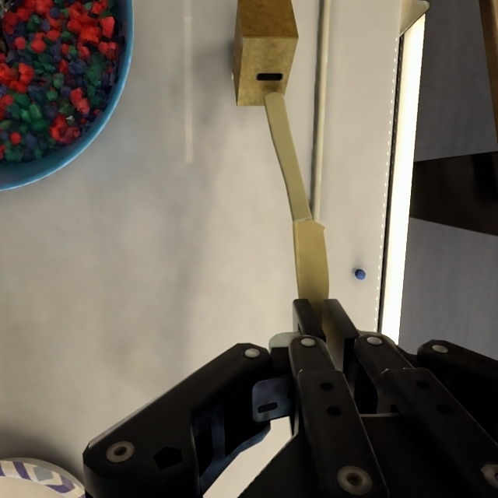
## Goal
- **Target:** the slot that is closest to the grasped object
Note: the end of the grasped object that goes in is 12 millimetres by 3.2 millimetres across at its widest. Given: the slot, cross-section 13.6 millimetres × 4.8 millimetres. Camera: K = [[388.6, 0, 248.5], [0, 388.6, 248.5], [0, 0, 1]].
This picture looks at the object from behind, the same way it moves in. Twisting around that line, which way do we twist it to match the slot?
Clockwise.
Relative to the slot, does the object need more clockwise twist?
Yes.
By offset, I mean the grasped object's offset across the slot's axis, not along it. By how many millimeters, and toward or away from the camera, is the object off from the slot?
9.9 mm away from the camera.
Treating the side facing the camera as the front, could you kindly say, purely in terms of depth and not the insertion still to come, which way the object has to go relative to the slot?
Toward the front
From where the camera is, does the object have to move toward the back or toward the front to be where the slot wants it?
front
